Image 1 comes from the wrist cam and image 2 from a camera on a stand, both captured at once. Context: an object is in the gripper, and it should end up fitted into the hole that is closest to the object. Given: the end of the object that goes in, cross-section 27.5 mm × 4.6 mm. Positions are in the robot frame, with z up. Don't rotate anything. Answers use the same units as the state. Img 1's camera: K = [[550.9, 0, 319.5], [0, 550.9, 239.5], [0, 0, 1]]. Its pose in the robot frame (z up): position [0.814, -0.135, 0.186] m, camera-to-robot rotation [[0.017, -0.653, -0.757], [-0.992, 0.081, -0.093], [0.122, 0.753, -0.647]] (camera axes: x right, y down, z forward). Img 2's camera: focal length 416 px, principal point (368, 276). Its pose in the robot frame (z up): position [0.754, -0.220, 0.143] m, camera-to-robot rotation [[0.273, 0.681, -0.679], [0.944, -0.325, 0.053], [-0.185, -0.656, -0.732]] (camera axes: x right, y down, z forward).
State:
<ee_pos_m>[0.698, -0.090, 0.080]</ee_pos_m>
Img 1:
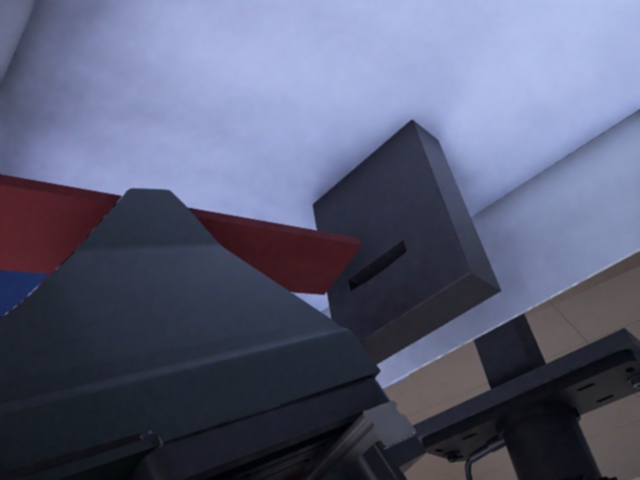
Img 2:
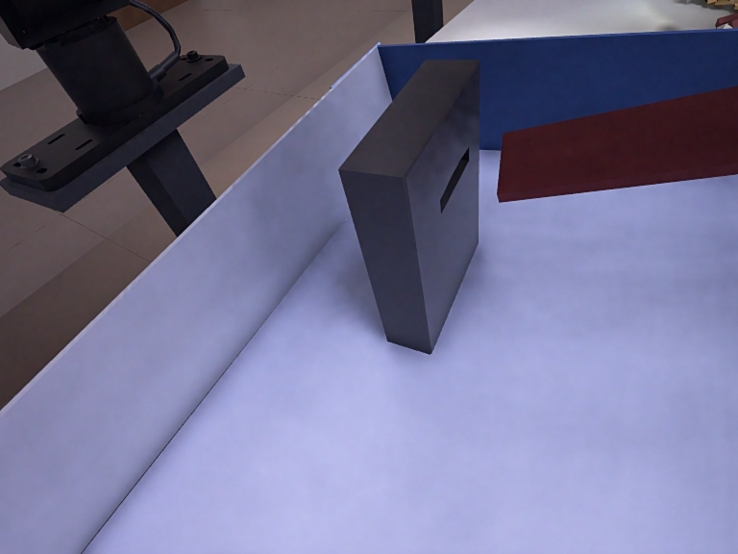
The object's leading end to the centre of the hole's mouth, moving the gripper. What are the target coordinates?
[0.695, -0.104, 0.079]
